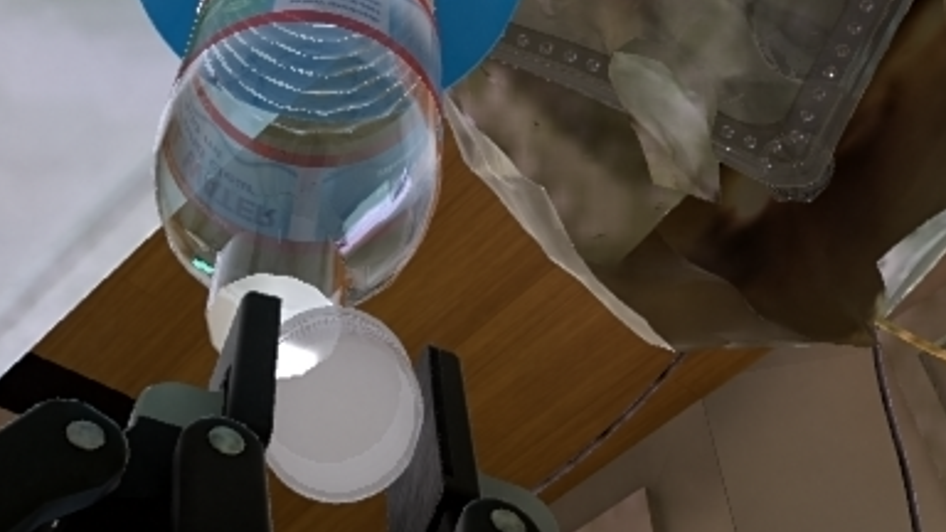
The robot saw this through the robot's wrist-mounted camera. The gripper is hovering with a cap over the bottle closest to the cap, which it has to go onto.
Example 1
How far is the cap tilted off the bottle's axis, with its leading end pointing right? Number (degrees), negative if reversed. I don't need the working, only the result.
-7

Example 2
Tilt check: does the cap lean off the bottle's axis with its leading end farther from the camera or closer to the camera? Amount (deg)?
31 degrees farther
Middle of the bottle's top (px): (273, 327)
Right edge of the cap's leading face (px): (413, 398)
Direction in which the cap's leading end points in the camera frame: [-0.12, 0.04, 0.99]
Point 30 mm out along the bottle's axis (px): (251, 463)
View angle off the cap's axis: 18 degrees
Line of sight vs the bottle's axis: 44 degrees
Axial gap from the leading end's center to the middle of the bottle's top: 14.1 mm
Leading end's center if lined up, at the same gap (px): (263, 386)
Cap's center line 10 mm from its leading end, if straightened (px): (326, 437)
